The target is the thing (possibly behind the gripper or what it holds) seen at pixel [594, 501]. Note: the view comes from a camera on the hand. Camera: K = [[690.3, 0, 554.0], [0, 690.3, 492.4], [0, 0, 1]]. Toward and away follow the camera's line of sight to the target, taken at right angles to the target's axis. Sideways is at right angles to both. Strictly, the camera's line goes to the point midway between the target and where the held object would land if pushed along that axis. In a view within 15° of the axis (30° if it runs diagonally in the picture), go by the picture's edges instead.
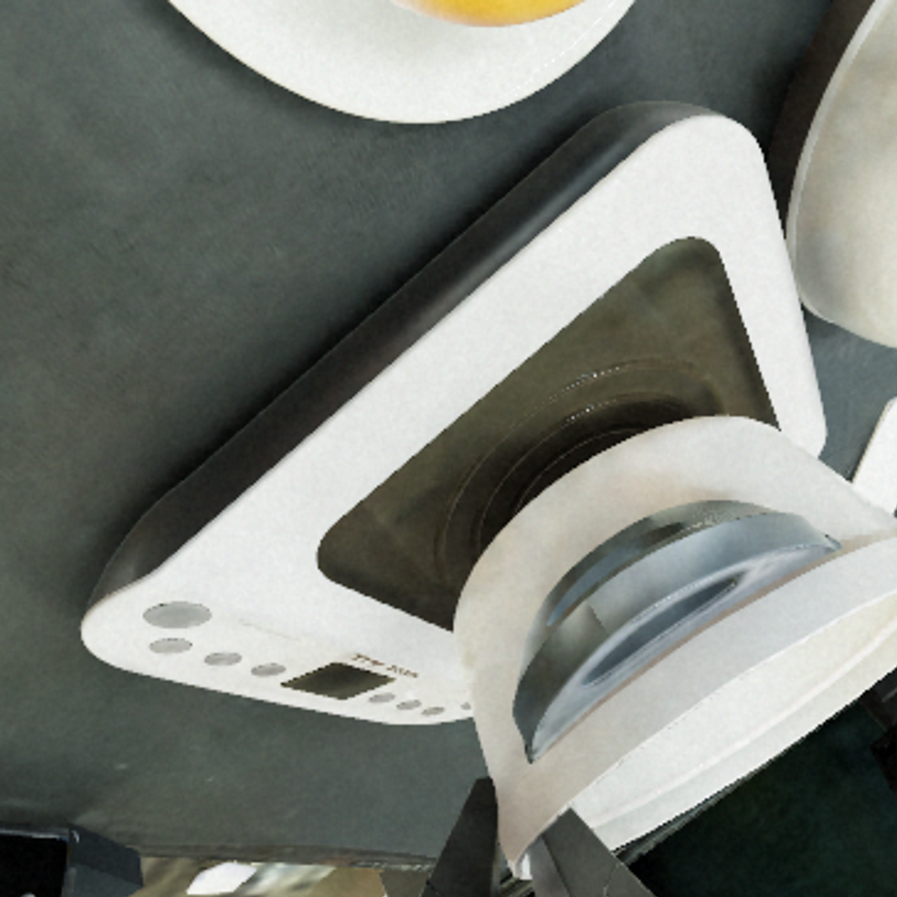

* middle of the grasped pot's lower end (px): [619, 546]
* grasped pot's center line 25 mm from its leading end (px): [669, 620]
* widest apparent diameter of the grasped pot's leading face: 356 px
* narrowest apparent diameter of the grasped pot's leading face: 156 px
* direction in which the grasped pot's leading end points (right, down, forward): [-0.46, -0.71, 0.53]
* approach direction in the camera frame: [-0.48, -0.66, 0.58]
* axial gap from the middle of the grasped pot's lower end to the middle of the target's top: 12.6 mm
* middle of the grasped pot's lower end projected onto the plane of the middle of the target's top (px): [595, 514]
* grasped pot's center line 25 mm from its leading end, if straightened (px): [672, 617]

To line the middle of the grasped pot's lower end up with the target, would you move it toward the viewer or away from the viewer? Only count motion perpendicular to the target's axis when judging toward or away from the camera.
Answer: toward

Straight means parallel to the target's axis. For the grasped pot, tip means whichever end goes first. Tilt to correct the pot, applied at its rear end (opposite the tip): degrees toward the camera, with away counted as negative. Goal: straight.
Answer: 3°

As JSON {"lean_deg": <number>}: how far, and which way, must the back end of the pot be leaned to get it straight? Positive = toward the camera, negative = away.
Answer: {"lean_deg": 3}
